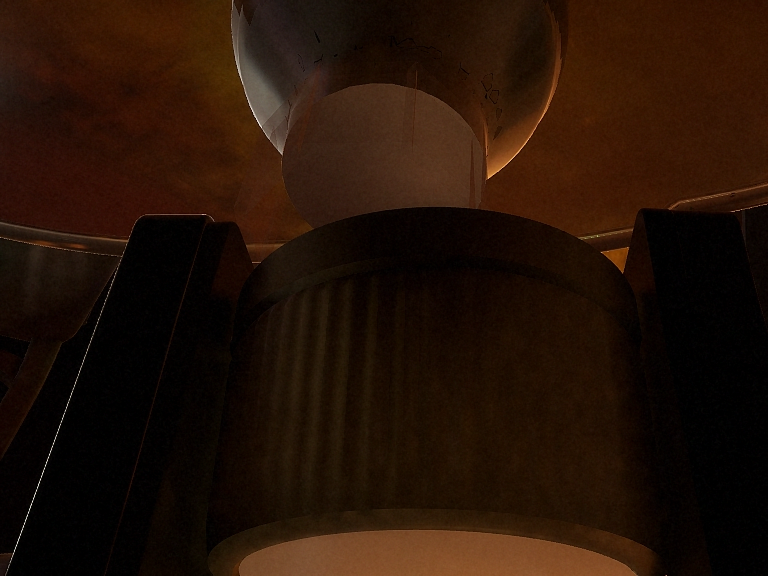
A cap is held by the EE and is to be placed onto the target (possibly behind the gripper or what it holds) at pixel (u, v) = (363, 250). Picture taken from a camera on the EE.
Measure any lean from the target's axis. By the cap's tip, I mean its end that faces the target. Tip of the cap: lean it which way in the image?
Right

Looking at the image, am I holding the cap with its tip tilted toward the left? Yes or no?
Yes

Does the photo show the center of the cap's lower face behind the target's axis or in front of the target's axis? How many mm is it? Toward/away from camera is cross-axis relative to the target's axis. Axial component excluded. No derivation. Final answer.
5.8 mm in front

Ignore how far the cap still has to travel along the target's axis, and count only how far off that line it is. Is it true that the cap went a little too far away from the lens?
No

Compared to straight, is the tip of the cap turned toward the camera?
Yes

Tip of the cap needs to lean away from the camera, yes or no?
Yes
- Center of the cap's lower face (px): [433, 337]
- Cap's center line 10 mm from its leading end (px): [432, 450]
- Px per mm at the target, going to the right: 9.4
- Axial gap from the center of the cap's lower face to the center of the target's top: 17.3 mm
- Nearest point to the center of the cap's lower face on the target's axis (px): [346, 374]
